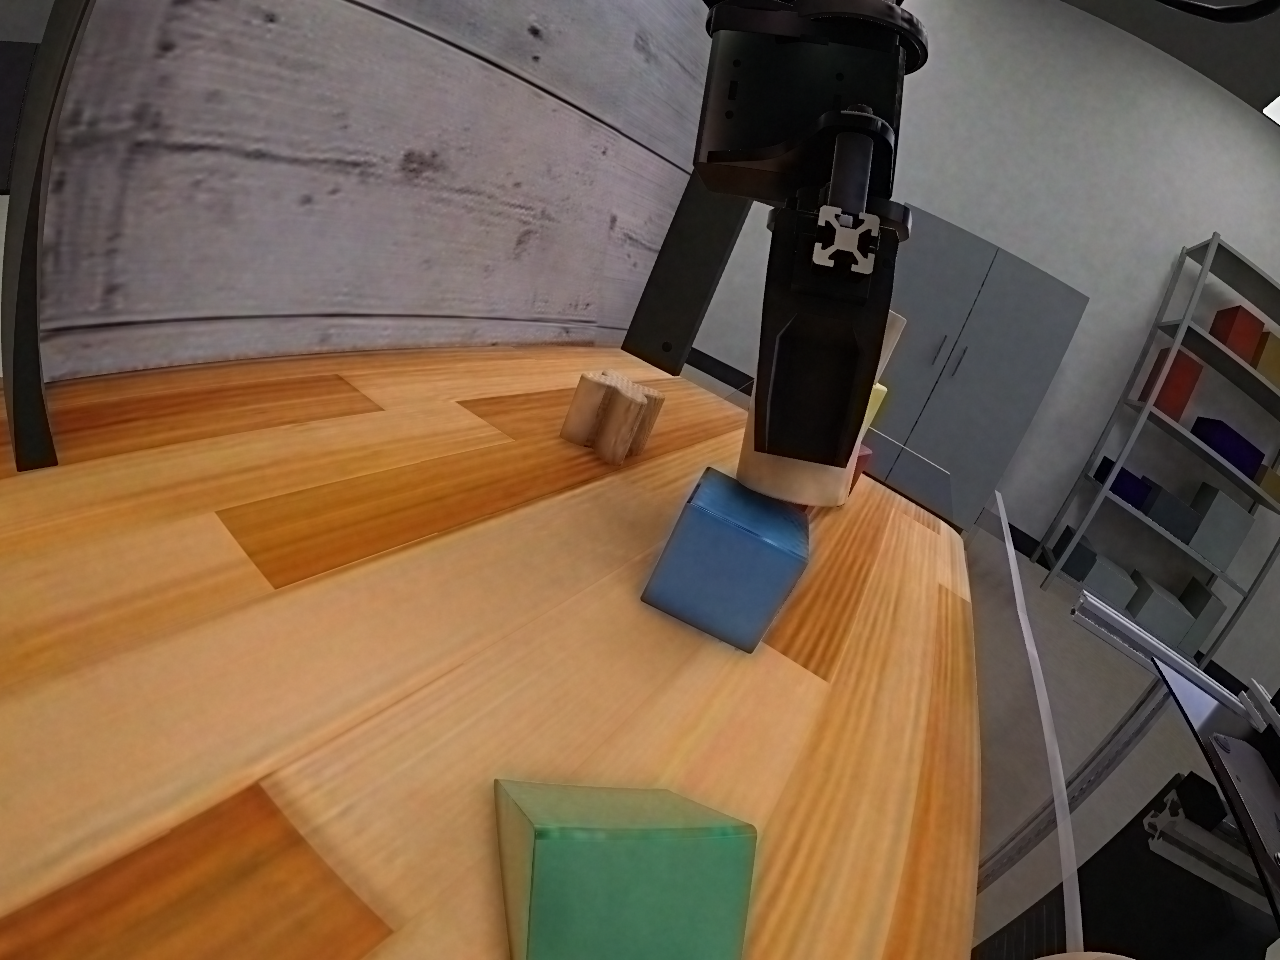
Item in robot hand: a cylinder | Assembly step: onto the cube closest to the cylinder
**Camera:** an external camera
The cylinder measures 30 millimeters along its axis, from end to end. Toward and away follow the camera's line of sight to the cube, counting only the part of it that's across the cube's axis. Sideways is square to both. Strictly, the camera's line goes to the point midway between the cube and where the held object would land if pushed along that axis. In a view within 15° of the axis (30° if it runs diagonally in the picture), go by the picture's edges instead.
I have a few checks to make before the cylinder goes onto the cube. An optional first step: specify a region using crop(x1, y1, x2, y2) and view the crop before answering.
crop(640, 370, 950, 680)
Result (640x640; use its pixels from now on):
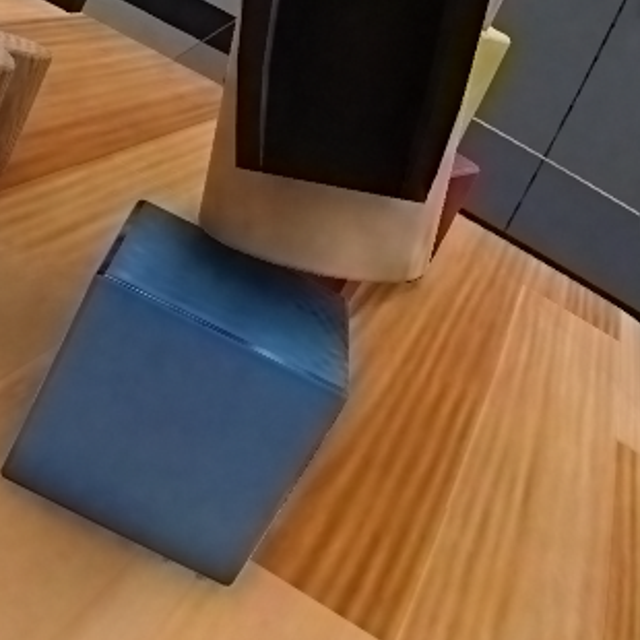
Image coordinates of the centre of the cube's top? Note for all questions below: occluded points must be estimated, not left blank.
(236, 286)
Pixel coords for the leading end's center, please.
(312, 245)
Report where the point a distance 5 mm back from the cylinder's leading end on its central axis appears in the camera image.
(321, 206)
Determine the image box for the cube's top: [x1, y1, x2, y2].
[93, 194, 353, 396]
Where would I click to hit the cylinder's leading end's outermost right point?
(426, 273)
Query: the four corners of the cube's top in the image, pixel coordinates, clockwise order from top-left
(138, 194), (353, 299), (352, 396), (93, 270)
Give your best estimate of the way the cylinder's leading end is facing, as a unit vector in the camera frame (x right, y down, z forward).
[-0.16, 0.95, 0.25]
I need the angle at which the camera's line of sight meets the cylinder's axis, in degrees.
77
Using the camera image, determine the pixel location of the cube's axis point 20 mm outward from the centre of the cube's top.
(313, 135)
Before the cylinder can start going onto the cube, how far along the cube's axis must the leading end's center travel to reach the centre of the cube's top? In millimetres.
4.9 mm
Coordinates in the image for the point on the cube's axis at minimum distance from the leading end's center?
(255, 250)
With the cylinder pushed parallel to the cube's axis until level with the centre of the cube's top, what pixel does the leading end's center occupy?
(294, 279)
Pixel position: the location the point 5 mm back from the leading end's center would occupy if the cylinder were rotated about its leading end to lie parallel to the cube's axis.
(330, 210)
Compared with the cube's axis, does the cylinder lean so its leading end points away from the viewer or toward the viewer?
toward
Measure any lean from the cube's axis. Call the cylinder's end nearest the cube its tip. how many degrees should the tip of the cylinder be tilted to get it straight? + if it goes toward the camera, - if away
-4°
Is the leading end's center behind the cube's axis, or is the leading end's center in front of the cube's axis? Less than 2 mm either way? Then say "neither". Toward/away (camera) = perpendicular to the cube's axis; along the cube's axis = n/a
behind
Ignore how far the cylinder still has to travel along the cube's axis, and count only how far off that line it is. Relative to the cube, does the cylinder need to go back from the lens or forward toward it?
Forward toward the lens, 12.0 mm.
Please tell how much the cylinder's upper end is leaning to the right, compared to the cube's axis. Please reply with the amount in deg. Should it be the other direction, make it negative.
-15
